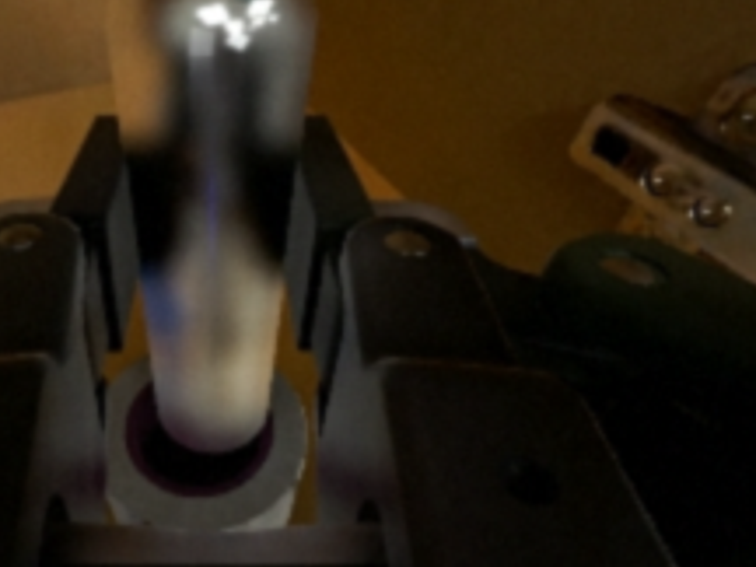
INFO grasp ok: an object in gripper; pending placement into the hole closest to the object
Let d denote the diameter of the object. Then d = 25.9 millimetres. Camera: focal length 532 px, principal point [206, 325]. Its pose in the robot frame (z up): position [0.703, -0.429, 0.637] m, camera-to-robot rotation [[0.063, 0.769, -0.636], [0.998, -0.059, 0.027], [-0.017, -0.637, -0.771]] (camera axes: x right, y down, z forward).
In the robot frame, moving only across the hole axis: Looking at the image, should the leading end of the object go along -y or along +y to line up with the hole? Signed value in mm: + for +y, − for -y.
-3
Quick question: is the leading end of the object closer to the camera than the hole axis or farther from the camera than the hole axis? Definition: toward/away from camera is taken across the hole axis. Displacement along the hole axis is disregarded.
Farther
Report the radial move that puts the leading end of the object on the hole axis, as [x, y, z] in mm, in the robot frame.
[3.8, -3.5, 0.0]
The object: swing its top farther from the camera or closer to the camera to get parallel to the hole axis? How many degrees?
Closer, 3.7°
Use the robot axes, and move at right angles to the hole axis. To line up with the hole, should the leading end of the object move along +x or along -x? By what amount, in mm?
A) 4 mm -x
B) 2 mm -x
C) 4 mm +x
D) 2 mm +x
C
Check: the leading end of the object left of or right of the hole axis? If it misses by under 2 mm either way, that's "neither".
Right
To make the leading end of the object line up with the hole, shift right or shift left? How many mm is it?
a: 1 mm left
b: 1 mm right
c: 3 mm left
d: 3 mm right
c
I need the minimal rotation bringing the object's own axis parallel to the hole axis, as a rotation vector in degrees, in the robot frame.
[1, 4, 0]
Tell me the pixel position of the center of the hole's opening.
[199, 425]
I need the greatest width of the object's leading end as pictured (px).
108 px
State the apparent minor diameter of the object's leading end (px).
90 px
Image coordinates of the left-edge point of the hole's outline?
[134, 427]
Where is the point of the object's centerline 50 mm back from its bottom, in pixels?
[211, 239]
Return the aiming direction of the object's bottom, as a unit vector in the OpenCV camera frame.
[0.01, 0.69, 0.73]
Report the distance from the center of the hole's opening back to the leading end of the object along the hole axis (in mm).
1 mm
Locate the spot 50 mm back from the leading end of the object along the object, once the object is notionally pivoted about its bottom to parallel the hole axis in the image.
[210, 252]
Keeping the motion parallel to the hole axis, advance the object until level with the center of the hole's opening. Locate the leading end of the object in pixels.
[212, 410]
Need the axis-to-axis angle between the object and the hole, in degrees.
3.7°
